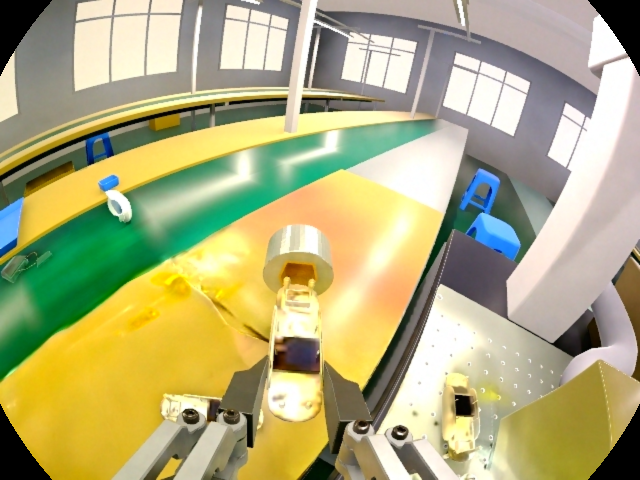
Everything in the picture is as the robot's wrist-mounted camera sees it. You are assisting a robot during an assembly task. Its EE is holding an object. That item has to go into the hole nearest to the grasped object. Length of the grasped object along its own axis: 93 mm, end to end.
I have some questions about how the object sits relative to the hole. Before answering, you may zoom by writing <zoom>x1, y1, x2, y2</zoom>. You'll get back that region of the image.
<zoom>140, 130, 490, 480</zoom>
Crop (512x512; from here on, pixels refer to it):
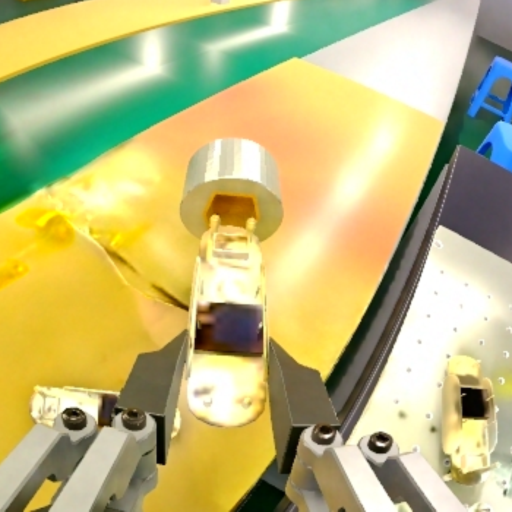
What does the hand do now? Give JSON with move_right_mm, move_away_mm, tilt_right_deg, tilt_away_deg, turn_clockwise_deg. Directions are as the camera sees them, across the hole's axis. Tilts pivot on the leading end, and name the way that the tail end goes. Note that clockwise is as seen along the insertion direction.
{"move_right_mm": 0.0, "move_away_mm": 22.0, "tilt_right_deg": 0, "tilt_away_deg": -2, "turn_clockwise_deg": 0}
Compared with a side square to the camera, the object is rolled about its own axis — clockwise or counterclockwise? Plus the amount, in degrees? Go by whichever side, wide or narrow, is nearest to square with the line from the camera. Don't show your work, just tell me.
clockwise, 4°
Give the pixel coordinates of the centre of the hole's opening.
(231, 216)
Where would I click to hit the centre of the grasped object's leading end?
(231, 227)
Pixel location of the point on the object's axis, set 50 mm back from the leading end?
(228, 321)
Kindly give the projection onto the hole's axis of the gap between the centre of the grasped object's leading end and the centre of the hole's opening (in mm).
28 mm
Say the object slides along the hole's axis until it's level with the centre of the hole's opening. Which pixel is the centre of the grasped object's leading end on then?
(232, 188)
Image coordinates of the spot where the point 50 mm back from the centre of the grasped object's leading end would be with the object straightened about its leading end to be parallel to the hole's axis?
(228, 320)
